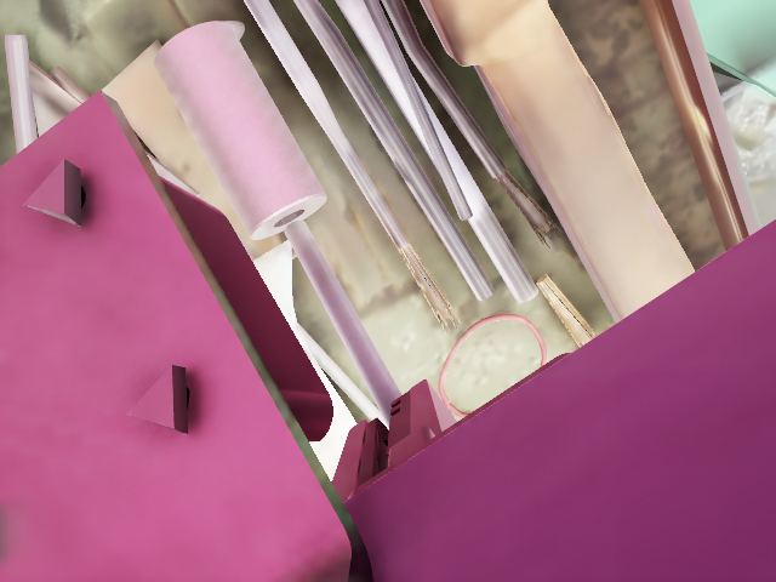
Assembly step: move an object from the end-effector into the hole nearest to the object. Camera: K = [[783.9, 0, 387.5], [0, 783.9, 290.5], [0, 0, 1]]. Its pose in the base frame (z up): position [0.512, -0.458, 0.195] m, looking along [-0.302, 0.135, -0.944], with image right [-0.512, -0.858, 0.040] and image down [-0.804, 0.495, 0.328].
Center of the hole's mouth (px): (289, 218)
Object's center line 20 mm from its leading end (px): (337, 303)
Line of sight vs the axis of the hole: 78°
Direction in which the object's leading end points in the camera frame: [-0.46, -0.77, 0.44]
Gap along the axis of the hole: 0.25 cm
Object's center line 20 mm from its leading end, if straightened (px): (342, 312)
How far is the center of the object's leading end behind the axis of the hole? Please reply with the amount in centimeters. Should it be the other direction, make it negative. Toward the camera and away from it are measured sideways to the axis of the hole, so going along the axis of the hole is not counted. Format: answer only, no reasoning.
-0.10
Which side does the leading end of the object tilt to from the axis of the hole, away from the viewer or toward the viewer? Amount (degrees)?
23° away
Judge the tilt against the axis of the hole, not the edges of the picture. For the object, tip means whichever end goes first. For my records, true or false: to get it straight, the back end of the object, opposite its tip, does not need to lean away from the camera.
False
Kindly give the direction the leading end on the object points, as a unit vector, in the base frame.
[0.72, 0.08, -0.69]
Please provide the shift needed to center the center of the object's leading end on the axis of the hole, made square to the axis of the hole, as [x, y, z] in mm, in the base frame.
[-0.3, 0.2, -0.9]
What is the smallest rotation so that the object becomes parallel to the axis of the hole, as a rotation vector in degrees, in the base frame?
[-2, -22, -4]
